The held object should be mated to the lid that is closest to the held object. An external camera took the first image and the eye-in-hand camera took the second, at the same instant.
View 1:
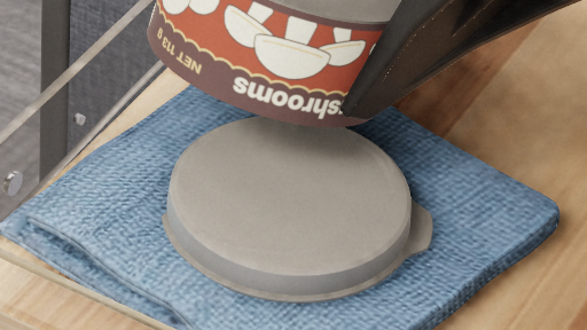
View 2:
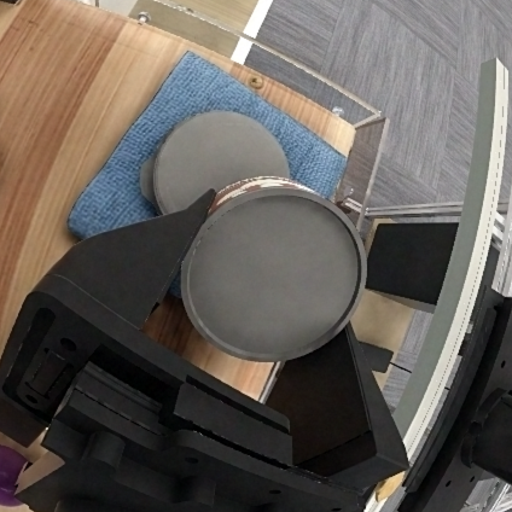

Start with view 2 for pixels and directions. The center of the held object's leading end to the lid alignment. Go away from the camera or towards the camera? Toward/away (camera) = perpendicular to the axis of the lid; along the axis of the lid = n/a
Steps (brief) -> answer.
View 2: leading end at [264, 254], lid at [226, 177]
View 1: leading end at [264, 65], lid at [291, 189]
Let g be the gap along the axis, d the offset away from view 2's camera, and s the offset downward in view 2
s ≈ 34.6 mm
In view 2 it looks -1.7 mm out along the axis: 0.29 g + 0.89 d - 0.36 s = -1.7
In view 1 it looks 31.9 mm out along the axis: 0.75 g - 0.06 d + 0.65 s = 31.9
Solving: g = 13.2 mm, d = 7.8 mm
Answer: Towards
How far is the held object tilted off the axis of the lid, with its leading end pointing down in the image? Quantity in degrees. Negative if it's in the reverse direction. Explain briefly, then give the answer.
Leading end at [264, 254]
30 mm back along its center line: [277, 284]
If it were straight, that would be at [296, 259]
The difference has a component of 21.1 px down in the image
At about 2.94 px/mm, that's 21.1 / 2.94 = 7.2 mm
Its tail end leans asin(7.2 / 30) = 14° that way, so its leading end points up in the image
Answer: -14
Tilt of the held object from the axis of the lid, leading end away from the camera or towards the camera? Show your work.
Leading end at [264, 254]
30 mm back along its center line: [277, 284]
If it were straight, that would be at [296, 259]
The difference has a component of 19.1 px towards the camera
At about 2.74 px/mm, that's 19.1 / 2.74 = 7.0 mm
Its tail end leans asin(7.0 / 30) = 13° that way, so its leading end points away from the camera
Answer: Away
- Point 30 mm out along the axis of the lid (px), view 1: [301, 99]
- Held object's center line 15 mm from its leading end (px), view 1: [282, 15]
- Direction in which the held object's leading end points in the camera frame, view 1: [-0.31, 0.86, 0.41]
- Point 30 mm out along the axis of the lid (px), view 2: [248, 165]
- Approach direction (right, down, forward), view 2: [-0.26, -0.04, 0.96]
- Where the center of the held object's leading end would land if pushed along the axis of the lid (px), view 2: [253, 252]
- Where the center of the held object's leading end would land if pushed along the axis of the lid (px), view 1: [261, 103]
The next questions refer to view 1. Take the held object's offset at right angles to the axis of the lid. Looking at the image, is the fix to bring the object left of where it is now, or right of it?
The fix is to bring it right.
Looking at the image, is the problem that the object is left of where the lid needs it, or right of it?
It's left of it.
